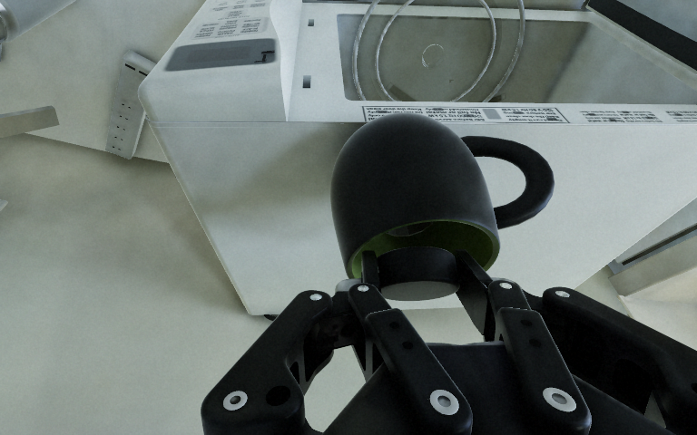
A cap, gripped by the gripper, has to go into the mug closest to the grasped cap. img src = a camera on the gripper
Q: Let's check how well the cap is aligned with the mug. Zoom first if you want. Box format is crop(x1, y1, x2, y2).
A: crop(220, 30, 540, 350)
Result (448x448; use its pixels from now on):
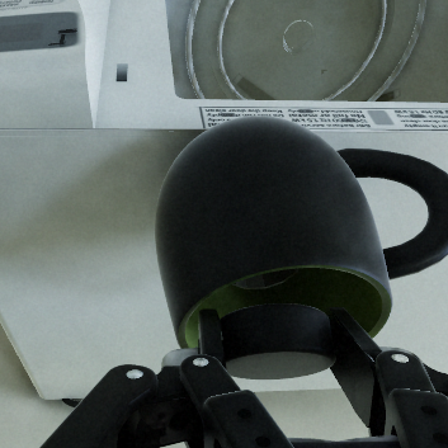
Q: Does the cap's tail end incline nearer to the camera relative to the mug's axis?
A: No
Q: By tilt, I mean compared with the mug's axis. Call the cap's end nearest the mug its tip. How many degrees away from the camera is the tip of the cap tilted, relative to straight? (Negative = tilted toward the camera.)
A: -10.4°
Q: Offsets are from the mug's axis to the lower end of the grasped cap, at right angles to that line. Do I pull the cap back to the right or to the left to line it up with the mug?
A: right
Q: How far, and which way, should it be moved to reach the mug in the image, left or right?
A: 3.7 mm right
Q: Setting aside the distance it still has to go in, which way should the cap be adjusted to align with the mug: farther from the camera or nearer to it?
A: Farther
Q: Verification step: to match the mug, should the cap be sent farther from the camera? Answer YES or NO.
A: YES
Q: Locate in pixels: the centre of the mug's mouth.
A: (281, 330)
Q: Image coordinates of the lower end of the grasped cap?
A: (270, 323)
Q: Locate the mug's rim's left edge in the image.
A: (187, 348)
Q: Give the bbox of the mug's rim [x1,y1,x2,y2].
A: [183, 268, 383, 373]
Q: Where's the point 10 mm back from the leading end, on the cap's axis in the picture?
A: (273, 348)
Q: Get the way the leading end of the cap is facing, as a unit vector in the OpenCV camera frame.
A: [0.00, -0.88, 0.47]
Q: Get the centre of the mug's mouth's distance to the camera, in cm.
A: 18.9 cm
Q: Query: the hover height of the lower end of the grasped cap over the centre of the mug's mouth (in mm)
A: 5.9
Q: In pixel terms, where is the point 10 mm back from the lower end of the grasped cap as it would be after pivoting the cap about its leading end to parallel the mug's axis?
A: (275, 346)
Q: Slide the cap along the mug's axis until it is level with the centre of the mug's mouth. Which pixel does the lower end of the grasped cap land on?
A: (267, 310)
